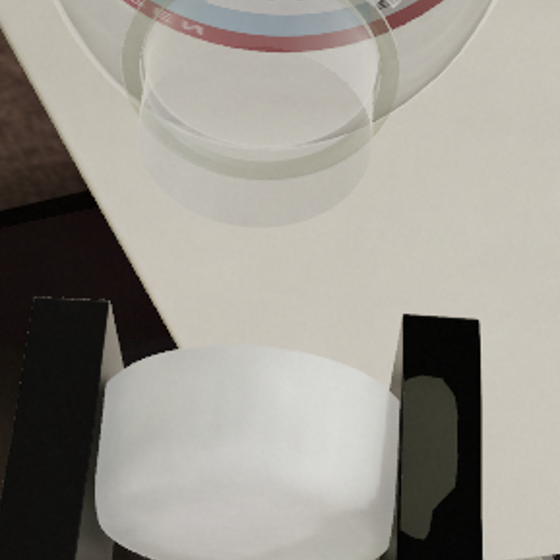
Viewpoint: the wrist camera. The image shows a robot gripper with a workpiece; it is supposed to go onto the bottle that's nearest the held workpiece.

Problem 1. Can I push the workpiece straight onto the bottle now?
No. Swing the workpiece's rear end 14 degrees toward the viewer, pivoting on its leading end. Move the workpiece 1.8 mm to the left and 14.0 mm toward the viewer. Then guide it straight on.
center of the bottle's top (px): (254, 142)
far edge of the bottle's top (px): (249, 228)
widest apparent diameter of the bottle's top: 237 px
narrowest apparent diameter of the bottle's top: 181 px
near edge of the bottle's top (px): (261, 44)
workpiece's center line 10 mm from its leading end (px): (245, 517)
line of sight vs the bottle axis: 40 degrees
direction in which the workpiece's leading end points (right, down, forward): [0.07, -0.88, 0.47]
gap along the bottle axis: 21.6 mm
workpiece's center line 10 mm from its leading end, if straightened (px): (247, 504)
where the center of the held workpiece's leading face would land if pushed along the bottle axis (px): (265, 248)
